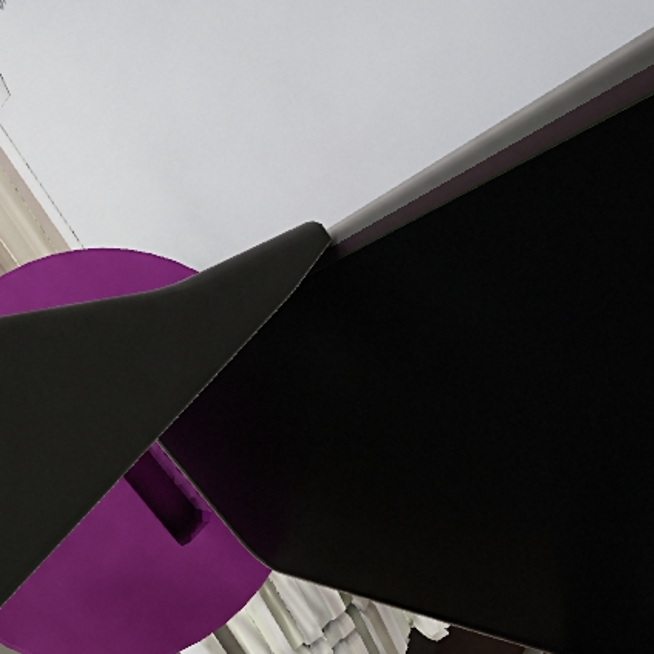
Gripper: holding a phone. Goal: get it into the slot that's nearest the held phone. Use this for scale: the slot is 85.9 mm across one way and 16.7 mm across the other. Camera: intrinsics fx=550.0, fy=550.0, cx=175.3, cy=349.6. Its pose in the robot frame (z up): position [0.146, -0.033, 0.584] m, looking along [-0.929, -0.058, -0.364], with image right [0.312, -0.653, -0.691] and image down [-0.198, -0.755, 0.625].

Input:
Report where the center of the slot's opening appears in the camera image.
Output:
(125, 442)
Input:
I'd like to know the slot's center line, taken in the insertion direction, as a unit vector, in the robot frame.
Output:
[-1.00, 0.00, 0.00]
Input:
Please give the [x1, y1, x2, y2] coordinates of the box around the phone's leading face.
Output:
[113, 370, 269, 555]
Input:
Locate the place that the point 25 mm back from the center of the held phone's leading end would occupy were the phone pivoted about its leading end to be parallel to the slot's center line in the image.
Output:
(225, 462)
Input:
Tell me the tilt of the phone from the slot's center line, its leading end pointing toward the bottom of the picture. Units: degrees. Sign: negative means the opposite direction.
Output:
0
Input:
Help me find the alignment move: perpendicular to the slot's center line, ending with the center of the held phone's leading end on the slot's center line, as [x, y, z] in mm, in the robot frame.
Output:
[0.0, 15.5, 5.2]
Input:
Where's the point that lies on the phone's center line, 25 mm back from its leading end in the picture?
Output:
(232, 462)
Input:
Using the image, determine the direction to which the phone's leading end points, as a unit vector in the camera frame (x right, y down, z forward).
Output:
[-0.39, 0.20, 0.90]
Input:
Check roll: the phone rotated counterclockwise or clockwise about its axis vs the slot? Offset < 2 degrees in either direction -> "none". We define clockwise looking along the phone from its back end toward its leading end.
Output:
none
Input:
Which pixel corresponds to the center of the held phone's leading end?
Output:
(193, 463)
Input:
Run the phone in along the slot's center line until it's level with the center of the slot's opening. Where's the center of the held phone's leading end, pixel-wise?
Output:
(163, 464)
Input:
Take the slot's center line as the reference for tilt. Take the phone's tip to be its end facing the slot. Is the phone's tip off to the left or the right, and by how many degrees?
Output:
The left, 5°
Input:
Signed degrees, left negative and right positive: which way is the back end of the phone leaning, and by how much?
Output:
+5°
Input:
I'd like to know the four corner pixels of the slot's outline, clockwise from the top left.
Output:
(30, 364), (67, 336), (215, 516), (183, 549)
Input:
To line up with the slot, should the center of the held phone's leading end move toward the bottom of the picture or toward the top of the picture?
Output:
Up
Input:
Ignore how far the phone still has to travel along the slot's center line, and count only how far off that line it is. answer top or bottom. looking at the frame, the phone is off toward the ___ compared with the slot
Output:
bottom
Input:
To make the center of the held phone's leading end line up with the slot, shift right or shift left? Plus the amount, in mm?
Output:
Left, 14.4 mm
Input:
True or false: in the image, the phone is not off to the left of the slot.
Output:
True
